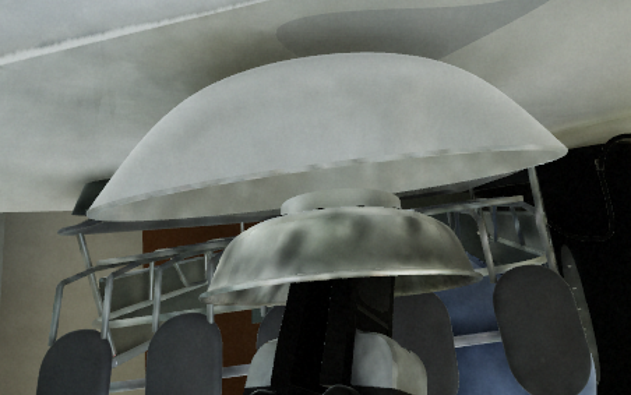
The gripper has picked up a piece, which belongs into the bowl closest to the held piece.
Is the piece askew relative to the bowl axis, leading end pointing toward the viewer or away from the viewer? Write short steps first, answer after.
If it were straight, the piece would be seen about 88° from end-on
It's seen about 75° from end-on
Its rear end leans 88 - 75 = 13° toward the viewer, so its leading end points away from the viewer
So: Away
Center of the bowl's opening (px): (339, 190)
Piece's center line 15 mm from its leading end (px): (343, 254)
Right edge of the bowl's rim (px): (530, 162)
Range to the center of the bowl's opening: 13.6 cm
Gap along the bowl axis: 5.3 mm
